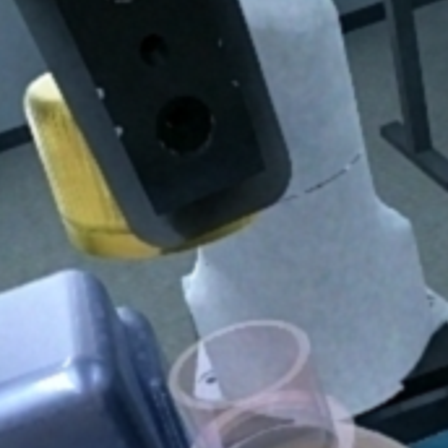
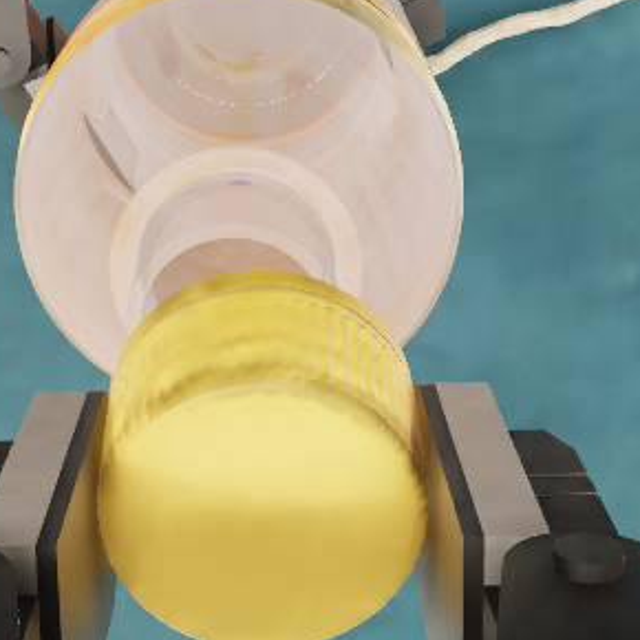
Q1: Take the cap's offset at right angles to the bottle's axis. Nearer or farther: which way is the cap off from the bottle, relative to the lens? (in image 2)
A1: Nearer
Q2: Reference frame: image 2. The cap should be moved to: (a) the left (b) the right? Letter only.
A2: a
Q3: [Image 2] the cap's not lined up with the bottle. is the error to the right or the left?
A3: to the right
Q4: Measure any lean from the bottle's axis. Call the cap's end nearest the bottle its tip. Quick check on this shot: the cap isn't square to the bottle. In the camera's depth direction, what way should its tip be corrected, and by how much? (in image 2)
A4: Away from the camera, 6°
